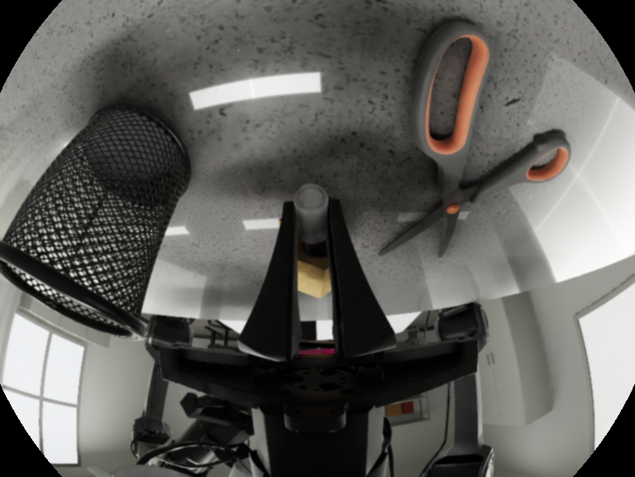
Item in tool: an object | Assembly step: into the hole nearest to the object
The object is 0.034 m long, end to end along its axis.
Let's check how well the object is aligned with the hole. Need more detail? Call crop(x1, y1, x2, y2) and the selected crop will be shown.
crop(250, 140, 380, 270)
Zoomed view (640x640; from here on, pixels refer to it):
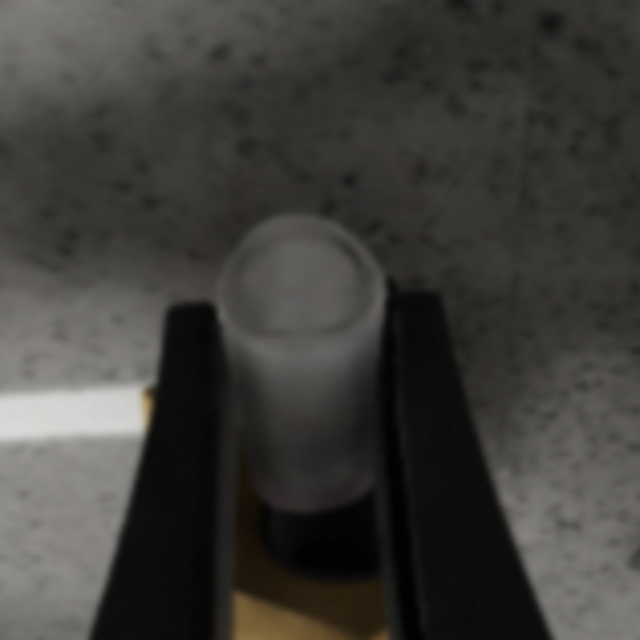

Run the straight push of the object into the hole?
Not yet. Tilt the object's rear end 4° right and 8° to the far side, pivoting on its leading end. Shift the object 4.3 mm right and 2.1 mm to the near side. Then push it straight in.
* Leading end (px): (312, 457)
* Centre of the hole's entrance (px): (343, 514)
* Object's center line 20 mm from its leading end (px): (305, 360)
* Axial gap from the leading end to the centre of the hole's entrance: 7.9 mm
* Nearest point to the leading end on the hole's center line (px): (348, 475)
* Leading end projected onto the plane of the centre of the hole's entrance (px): (309, 496)
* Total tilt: 9°
